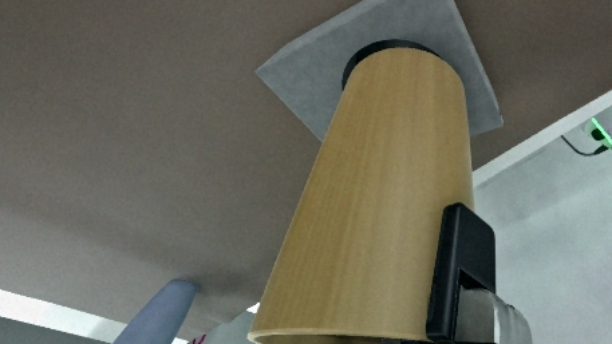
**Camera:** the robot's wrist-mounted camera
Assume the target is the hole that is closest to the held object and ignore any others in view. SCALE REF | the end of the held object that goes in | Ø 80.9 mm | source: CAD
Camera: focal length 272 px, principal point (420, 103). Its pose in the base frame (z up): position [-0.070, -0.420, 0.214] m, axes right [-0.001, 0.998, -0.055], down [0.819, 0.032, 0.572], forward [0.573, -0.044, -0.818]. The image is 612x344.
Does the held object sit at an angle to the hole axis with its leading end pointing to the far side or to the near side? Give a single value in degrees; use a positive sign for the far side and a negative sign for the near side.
-8

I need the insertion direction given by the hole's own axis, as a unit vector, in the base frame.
[0.00, 0.00, -1.00]

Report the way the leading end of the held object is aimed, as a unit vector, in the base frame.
[-0.13, -0.01, -0.99]

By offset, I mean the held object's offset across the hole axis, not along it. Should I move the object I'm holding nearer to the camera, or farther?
I should move it farther.

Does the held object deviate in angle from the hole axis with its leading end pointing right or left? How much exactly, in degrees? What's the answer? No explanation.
2° left

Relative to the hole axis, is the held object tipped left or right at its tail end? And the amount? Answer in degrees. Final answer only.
2° right

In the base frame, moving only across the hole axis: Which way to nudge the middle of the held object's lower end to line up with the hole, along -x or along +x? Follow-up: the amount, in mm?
2.8 mm +x
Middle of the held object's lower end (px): (405, 96)
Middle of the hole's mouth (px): (398, 94)
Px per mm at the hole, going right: 1.4
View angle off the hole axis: 34°
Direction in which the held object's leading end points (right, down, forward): [0.05, -0.68, 0.73]
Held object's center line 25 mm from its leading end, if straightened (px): (402, 118)
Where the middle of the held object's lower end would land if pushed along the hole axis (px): (406, 91)
